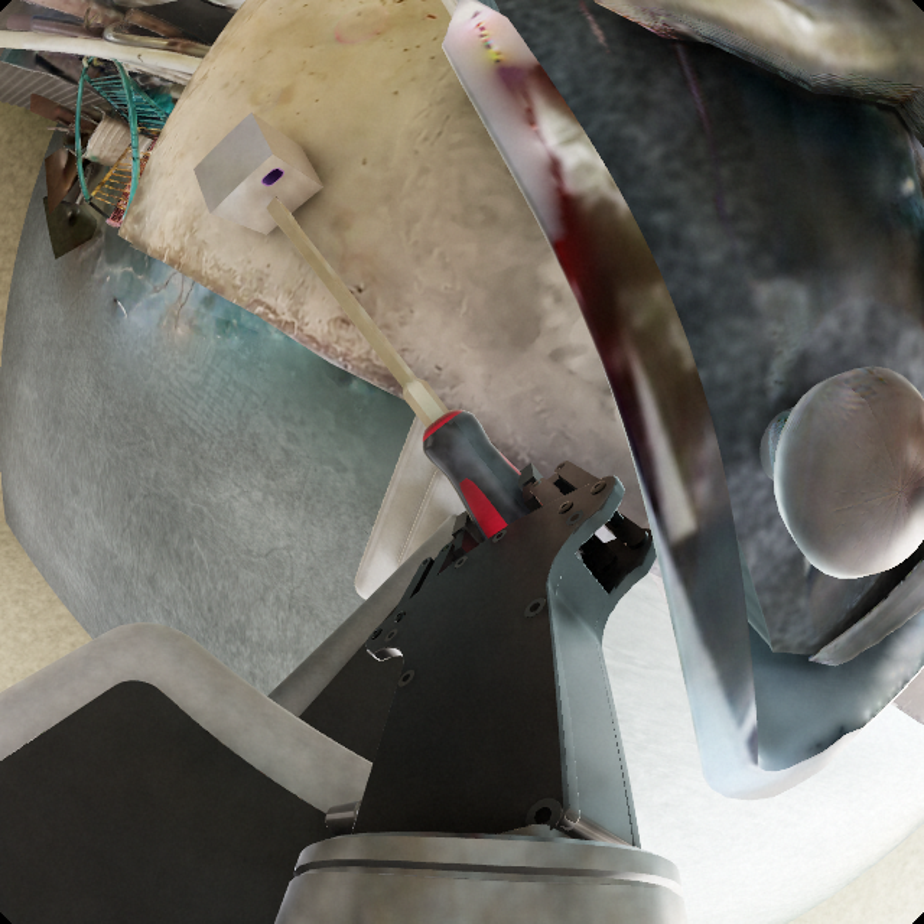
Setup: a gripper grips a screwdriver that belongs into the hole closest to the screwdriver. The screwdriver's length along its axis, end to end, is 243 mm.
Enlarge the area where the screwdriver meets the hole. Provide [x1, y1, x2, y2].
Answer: [190, 110, 340, 260]
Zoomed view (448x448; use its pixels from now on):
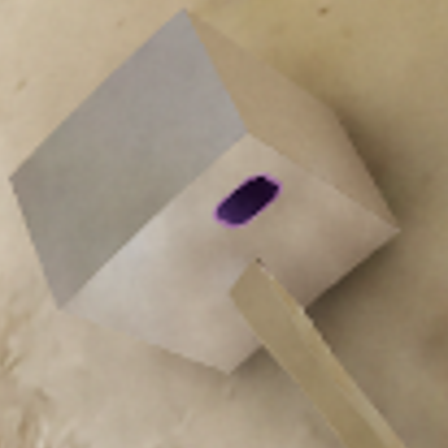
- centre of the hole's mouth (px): [247, 201]
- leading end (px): [242, 276]
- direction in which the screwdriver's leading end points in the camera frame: [-0.61, -0.80, -0.01]
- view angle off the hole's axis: 48.1°
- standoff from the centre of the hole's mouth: 14.4 mm
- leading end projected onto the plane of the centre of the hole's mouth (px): [216, 221]
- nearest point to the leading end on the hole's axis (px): [274, 254]

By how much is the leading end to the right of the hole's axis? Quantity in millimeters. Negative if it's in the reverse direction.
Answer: -6.2

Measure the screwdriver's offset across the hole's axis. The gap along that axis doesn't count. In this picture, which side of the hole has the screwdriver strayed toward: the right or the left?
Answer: It has strayed toward the left.

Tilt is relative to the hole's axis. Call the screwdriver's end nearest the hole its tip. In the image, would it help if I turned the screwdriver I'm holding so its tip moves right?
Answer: Yes
